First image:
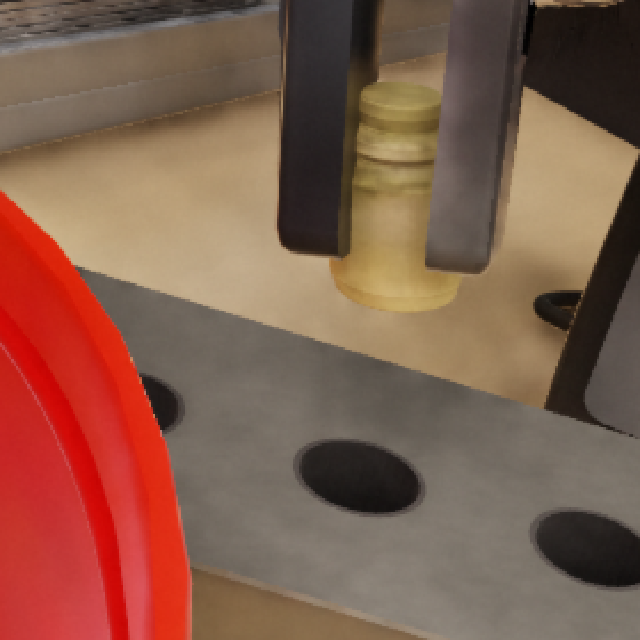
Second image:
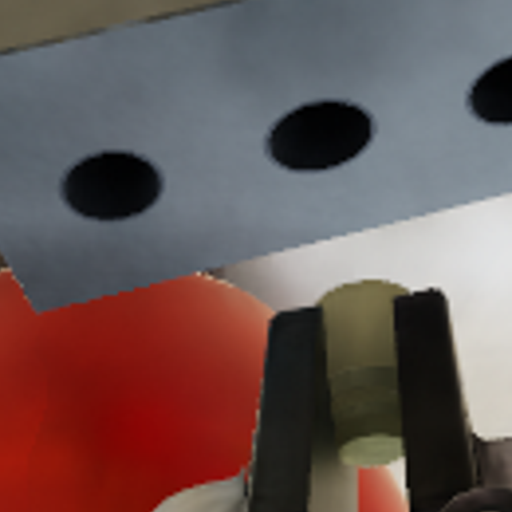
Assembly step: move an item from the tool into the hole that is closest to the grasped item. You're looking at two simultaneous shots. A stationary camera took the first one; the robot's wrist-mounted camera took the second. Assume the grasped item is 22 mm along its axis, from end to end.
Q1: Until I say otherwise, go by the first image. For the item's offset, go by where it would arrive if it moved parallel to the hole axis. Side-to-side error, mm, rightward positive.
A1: -0.8 mm
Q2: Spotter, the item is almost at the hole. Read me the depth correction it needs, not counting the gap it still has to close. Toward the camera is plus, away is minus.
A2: -3.1 mm
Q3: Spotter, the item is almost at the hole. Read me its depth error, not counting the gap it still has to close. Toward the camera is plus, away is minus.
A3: +3.1 mm
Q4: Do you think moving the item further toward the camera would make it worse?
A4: Yes
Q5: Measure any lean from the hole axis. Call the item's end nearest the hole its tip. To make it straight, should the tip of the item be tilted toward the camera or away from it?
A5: The tip should be tilted 3° away from the camera.
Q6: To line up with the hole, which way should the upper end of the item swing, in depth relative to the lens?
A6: Toward the lens
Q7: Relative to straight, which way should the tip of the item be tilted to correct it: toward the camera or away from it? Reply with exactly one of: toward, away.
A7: away
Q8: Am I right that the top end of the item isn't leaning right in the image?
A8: Yes
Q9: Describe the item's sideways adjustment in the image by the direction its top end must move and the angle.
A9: Right, 10°
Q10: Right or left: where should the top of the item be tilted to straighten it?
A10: right
